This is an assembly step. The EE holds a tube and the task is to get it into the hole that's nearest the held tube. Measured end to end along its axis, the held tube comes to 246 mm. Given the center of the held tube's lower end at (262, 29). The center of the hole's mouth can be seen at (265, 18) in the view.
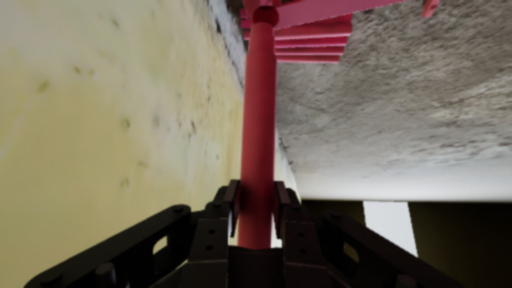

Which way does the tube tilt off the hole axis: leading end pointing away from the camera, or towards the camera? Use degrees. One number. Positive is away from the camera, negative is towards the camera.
-13.1
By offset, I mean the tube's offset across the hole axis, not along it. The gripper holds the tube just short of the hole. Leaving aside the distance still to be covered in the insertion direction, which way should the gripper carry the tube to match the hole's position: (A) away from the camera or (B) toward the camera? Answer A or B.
B
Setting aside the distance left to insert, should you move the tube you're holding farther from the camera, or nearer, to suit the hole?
Nearer
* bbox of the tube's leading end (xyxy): [251, 22, 273, 36]
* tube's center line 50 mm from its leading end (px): (260, 90)
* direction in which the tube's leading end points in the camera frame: [0.04, -0.99, 0.12]
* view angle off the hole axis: 39.6 degrees
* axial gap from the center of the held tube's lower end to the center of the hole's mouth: 7 mm
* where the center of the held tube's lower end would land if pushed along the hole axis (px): (262, 23)
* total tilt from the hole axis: 13.1 degrees
